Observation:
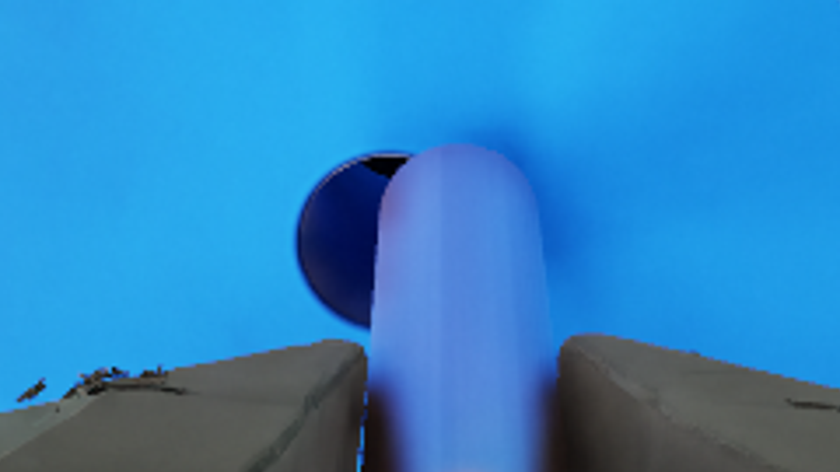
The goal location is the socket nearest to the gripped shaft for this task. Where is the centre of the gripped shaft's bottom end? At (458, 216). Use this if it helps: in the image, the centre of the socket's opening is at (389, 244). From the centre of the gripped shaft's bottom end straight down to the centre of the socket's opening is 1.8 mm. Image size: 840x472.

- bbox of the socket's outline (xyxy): [301, 157, 479, 328]
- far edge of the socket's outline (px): (382, 328)
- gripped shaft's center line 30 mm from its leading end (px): (462, 389)
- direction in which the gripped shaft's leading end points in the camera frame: [0.09, -0.37, 0.93]
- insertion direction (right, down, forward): [0.11, -0.27, 0.96]
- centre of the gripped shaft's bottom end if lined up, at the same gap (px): (388, 250)
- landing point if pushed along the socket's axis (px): (458, 209)
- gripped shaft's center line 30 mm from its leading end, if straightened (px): (454, 344)
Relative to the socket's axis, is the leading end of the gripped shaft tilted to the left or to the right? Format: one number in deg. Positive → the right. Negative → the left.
-1.5
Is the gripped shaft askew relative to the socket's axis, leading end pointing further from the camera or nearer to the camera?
nearer
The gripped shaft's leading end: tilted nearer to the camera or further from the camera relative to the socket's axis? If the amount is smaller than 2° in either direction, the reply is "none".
nearer
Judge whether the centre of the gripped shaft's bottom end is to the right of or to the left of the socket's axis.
right
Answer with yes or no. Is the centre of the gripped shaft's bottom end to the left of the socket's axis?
no
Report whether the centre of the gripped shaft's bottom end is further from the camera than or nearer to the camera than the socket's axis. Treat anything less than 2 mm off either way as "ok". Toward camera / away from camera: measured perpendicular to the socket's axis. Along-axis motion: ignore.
nearer
